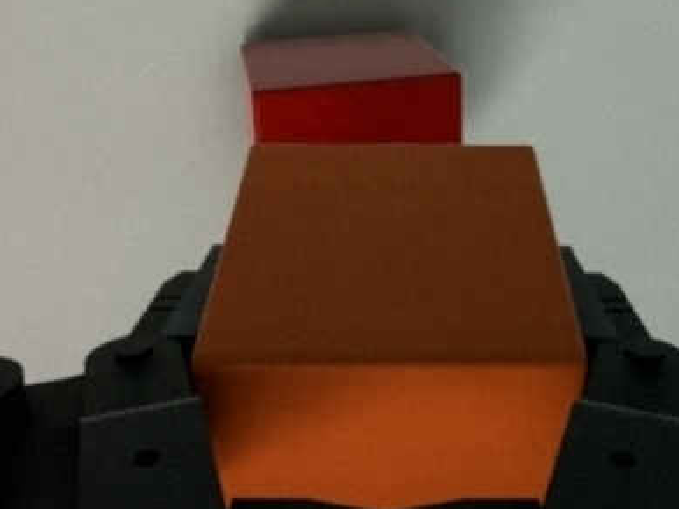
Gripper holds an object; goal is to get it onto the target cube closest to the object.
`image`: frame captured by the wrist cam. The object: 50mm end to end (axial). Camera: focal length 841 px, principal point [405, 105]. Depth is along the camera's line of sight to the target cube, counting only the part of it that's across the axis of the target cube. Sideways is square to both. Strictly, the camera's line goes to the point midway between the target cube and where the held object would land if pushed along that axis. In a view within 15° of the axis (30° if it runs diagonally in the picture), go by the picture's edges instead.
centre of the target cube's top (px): [364, 181]
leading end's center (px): [392, 250]
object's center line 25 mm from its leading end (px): [391, 351]
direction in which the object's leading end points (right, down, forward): [-0.01, -0.51, 0.86]
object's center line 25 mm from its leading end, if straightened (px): [425, 320]
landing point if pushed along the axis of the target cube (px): [352, 168]

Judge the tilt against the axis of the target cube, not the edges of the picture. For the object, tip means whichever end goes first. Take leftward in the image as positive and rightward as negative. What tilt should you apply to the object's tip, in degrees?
17°

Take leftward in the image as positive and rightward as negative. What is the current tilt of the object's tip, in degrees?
-17°

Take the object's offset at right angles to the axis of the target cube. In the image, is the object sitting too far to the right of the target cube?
No

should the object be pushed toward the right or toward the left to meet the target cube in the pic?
toward the right

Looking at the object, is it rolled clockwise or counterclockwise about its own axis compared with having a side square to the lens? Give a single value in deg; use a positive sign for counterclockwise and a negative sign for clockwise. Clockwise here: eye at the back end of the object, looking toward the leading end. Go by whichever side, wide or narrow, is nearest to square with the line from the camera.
0

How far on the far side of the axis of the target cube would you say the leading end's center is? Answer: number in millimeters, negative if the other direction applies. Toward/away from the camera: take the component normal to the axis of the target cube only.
-4.5

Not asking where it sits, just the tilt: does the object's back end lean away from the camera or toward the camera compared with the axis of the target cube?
away

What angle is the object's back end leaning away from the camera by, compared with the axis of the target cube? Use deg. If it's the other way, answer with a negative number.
8
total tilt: 19 degrees
